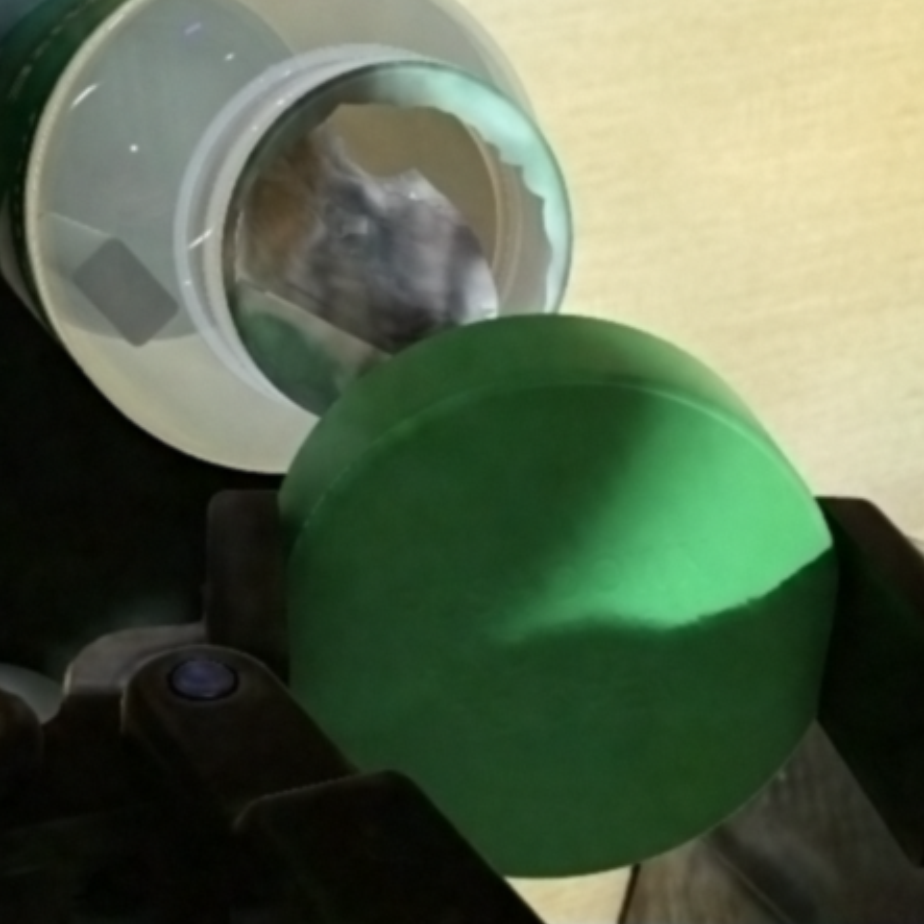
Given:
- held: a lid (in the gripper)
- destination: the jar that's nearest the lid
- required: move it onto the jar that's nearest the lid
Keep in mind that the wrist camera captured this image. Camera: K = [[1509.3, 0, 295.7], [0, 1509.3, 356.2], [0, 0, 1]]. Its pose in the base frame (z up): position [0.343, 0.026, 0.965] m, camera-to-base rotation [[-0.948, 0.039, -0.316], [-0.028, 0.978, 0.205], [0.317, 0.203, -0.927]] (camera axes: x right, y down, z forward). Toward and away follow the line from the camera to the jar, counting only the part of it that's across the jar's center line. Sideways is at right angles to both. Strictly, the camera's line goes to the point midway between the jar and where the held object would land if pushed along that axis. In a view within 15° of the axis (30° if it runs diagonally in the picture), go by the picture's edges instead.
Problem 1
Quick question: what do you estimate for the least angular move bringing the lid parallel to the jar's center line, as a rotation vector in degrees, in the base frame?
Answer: [7, -17, 0]
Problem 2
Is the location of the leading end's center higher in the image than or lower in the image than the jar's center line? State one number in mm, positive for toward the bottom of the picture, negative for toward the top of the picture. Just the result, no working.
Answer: 26
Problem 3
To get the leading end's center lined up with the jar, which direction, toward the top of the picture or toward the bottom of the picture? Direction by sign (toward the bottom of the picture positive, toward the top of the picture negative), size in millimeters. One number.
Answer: -26
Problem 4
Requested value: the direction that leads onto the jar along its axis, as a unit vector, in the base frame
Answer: [0.00, 0.00, -1.00]
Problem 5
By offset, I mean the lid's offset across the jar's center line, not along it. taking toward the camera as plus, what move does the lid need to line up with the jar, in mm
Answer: +19 mm
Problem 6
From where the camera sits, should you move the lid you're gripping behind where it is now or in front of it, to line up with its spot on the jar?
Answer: In front
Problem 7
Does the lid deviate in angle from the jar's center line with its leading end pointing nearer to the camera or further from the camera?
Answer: Further
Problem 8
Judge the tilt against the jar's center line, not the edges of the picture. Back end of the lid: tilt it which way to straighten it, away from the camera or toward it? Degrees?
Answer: Away from the camera, 12°
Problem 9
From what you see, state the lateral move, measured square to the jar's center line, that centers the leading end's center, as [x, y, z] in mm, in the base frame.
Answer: [4.4, -31.7, 0.0]
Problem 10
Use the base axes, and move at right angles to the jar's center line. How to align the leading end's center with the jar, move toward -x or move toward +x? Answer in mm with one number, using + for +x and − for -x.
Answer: 4
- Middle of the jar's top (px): (405,253)
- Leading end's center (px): (529,563)
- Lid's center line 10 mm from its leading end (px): (544,605)
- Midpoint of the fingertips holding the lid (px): (535,547)
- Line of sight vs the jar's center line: 24°
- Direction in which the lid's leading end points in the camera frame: [-0.02, -0.32, 0.95]
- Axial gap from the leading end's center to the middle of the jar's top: 30 mm
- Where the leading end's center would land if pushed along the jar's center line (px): (426,489)
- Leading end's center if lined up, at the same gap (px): (509,291)
